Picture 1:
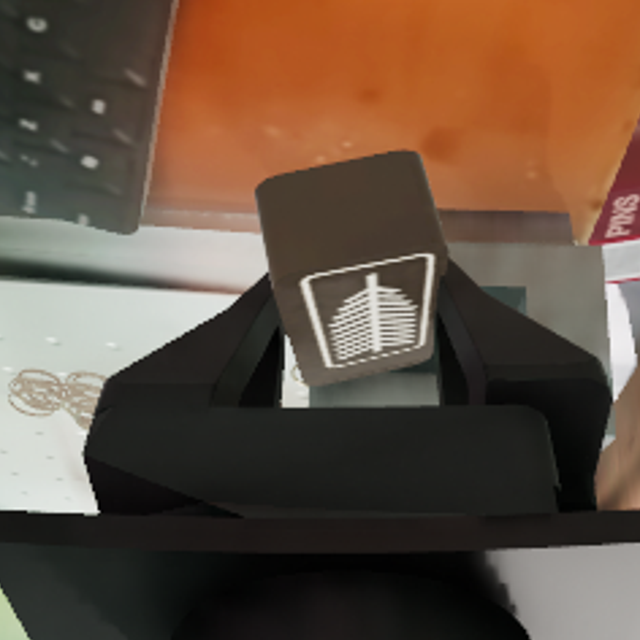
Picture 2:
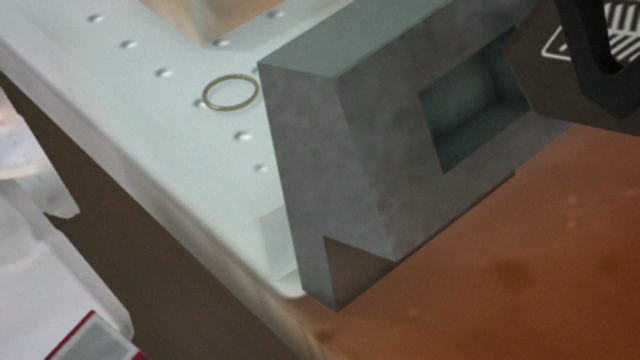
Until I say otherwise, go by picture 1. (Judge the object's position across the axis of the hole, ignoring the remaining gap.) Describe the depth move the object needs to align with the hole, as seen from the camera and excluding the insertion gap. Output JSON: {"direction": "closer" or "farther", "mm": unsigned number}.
{"direction": "farther", "mm": 5.3}

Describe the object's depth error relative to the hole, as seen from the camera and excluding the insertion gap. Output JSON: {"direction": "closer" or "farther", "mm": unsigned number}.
{"direction": "closer", "mm": 5.3}

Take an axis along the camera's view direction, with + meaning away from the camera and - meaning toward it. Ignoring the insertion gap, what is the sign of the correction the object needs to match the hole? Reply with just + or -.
+

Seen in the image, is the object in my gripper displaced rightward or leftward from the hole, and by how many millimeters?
Leftward, 26.4 mm

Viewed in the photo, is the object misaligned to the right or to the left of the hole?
Left

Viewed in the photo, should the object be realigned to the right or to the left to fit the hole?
Right

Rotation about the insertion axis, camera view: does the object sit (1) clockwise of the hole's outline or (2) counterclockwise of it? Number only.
2

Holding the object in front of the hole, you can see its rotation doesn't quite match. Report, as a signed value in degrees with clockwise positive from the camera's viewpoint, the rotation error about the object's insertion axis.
-13.9 degrees

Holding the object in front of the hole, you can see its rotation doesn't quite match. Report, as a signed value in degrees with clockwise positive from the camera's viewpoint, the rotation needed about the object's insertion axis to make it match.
+13.9 degrees
